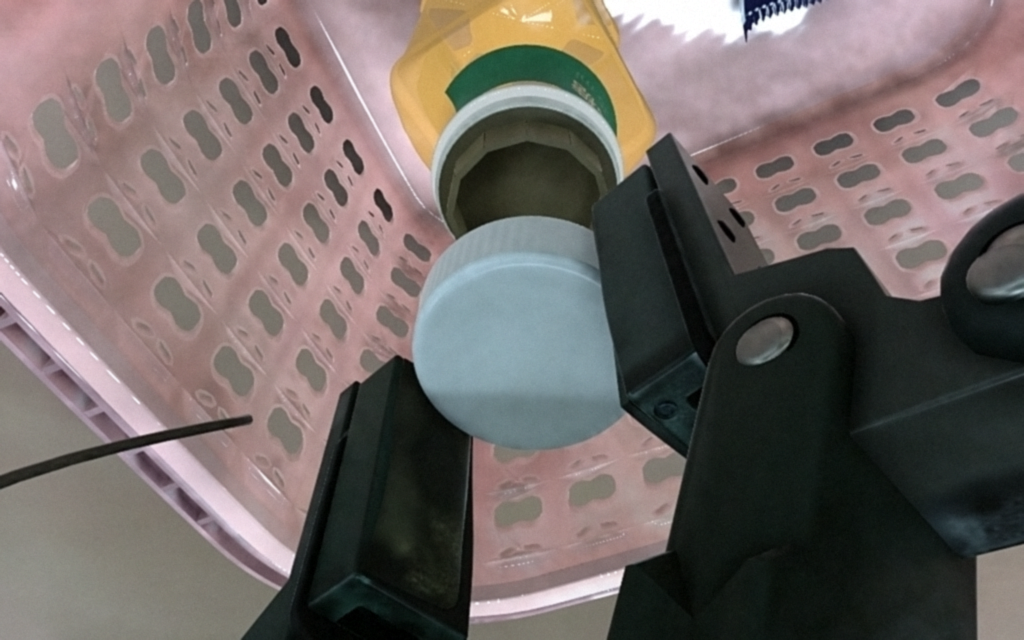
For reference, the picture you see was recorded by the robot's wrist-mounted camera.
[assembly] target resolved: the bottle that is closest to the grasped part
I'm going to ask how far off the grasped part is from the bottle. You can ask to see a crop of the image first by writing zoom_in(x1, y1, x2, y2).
zoom_in(320, 0, 750, 430)
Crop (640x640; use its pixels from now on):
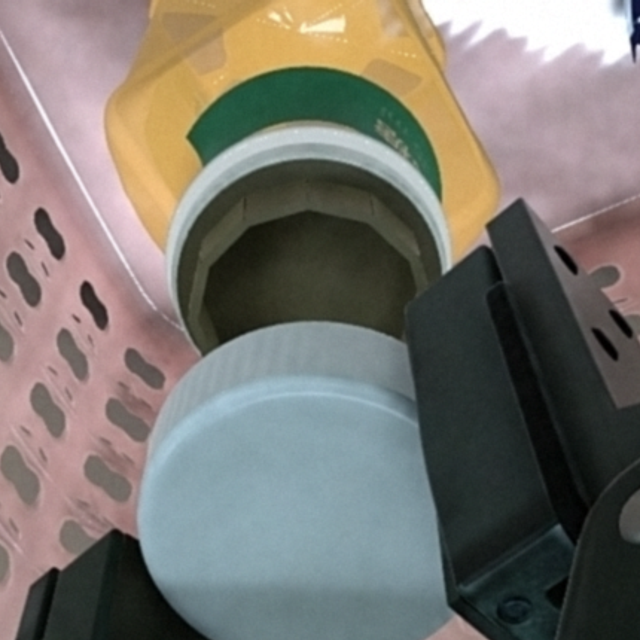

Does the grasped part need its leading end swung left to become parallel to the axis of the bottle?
Yes

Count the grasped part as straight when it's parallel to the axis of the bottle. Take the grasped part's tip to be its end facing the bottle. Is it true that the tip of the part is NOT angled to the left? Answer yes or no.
yes

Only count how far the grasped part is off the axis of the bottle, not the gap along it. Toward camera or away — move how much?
3.9 mm toward the camera.

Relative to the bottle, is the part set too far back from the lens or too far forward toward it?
Too far back from the lens, 3.9 mm.

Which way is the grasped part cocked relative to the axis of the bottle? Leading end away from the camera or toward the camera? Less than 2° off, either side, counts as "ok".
Away

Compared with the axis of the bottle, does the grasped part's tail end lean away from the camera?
No

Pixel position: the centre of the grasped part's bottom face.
(317, 476)

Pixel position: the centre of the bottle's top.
(310, 316)

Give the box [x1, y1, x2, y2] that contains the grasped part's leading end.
[149, 320, 487, 610]

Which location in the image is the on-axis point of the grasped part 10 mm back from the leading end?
(313, 524)

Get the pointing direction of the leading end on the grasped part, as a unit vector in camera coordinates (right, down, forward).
[0.06, -0.52, 0.85]

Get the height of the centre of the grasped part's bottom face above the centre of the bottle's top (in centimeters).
3.23 cm

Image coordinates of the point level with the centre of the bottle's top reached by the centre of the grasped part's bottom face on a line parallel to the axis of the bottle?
(310, 342)
